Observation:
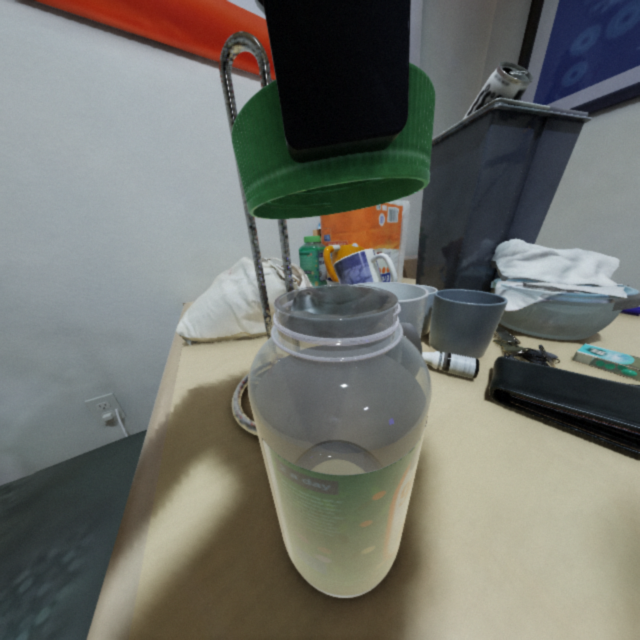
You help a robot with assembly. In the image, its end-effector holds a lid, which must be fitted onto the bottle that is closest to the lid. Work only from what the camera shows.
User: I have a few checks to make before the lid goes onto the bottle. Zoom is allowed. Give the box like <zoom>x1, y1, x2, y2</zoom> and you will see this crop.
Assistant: <zoom>220, 60, 490, 330</zoom>
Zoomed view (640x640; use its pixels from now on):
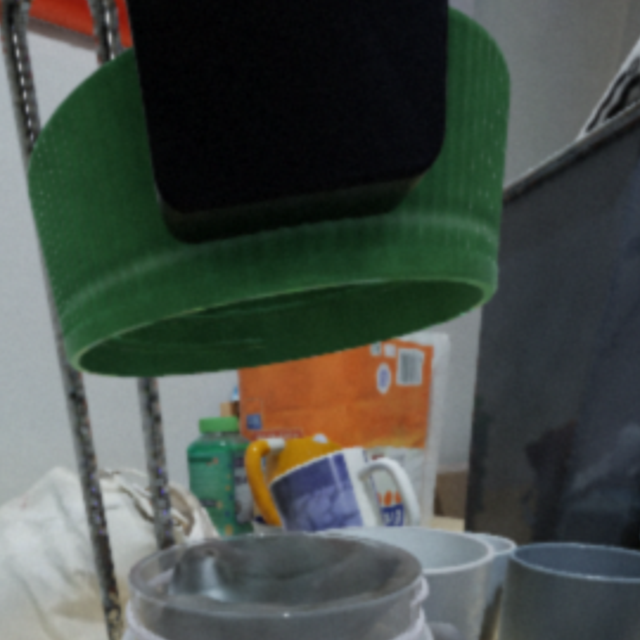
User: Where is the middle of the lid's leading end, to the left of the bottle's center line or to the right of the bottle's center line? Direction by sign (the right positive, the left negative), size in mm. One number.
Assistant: +1
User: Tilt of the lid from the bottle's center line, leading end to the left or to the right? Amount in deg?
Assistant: 5° right
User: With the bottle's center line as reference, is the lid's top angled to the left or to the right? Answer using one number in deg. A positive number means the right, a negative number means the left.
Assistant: -5
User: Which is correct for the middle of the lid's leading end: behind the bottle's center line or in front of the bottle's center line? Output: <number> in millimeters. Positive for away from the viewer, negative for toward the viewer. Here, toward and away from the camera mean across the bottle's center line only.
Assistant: +2
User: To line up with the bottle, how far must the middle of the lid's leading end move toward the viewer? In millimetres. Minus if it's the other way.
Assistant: +2
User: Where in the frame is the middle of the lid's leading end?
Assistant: (270,342)
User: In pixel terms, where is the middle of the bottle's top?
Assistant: (271,560)
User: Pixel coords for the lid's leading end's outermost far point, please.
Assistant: (270,364)
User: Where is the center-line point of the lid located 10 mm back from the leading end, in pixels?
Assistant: (263,261)
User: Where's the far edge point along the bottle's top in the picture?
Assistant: (270,531)
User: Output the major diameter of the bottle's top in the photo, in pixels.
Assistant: 295
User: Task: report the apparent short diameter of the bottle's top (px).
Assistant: 82
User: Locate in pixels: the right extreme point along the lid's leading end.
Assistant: (477,309)
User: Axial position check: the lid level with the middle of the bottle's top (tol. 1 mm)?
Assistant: no
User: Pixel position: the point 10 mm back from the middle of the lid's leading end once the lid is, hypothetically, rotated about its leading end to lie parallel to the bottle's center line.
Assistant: (269,261)
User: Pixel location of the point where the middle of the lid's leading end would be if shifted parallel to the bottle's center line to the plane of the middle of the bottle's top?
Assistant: (274,557)
